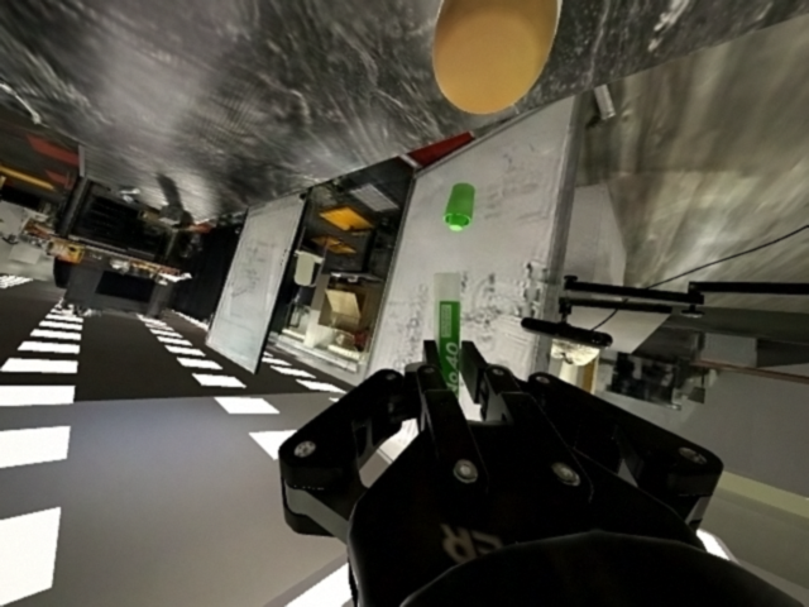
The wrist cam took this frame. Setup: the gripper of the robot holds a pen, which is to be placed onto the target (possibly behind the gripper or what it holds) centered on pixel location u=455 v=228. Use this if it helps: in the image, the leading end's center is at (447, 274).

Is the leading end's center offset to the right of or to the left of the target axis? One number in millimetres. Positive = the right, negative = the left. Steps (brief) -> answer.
Leading end at (447, 274), target at (455, 228)
Gap along the axis ≈ 31.9 mm
Pushed straight on, it lands at (456, 229)
Its miss has a component of 1.2 px to the right
Scale that way ≈ 1.5 px/mm
Offset = 1.2 / 1.5 = 0.8 mm
Answer: 0.8
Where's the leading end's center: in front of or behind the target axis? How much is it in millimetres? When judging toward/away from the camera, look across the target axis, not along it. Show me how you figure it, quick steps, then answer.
Leading end at (447, 274), target at (455, 228)
Gap along the axis ≈ 31.9 mm
Pushed straight on, it lands at (456, 229)
Its miss has a component of 1.6 px away from the viewer
Scale that way ≈ 0.66 px/mm
Offset = 1.6 / 0.66 = 2.4 mm
Answer: 2.4 mm behind
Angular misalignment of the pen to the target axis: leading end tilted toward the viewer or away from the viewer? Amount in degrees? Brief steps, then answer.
If it were straight, the pen would be seen about 75° from end-on
It's seen about 80° from end-on
Its rear end leans 80 - 75 = 5° away from the viewer, so its leading end points toward the viewer
Answer: 5° toward
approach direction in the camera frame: [0.22, -0.97, 0.13]
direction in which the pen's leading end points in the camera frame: [0.02, -1.00, 0.06]
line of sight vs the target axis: 65°
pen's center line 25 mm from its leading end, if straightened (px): (439, 311)
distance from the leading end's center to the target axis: 2.6 mm
